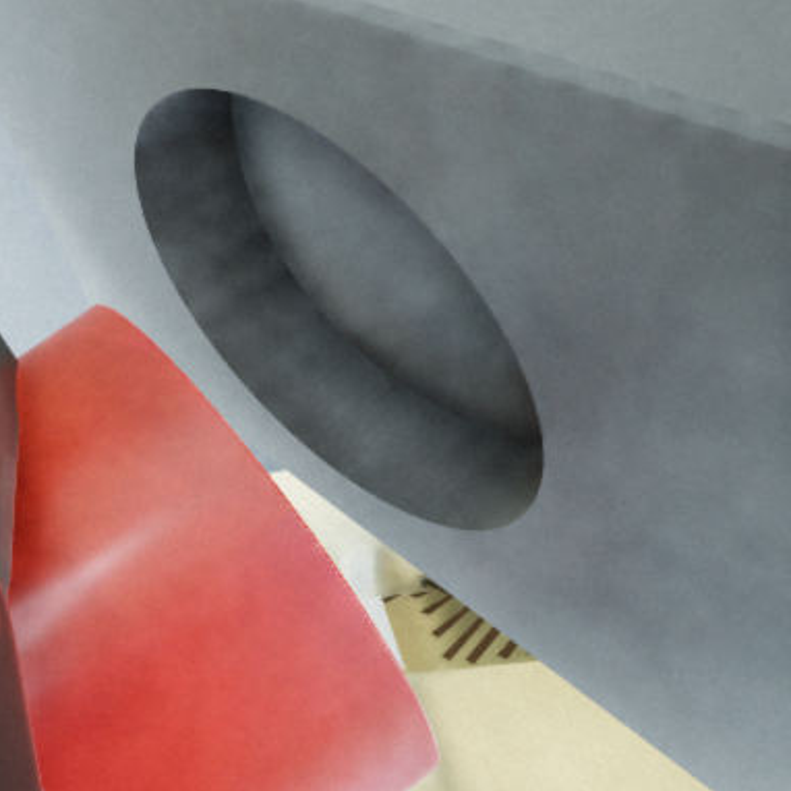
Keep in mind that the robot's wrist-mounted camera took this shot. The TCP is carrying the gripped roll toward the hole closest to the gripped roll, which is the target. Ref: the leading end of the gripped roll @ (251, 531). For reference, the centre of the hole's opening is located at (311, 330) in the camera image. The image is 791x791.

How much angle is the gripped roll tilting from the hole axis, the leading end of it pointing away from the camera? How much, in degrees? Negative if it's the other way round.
-6
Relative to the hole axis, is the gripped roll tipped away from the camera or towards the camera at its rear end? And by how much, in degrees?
Away, 6°
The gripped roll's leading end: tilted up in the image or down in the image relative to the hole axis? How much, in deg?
Down, 6°
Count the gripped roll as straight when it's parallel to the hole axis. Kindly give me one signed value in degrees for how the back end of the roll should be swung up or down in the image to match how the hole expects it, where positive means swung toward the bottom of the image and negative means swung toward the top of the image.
+6°
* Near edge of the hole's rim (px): (413, 211)
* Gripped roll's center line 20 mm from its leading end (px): (78, 656)
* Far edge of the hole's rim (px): (255, 397)
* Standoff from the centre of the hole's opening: 18.7 mm
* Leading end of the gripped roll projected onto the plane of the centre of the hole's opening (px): (388, 406)
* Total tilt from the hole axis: 8°
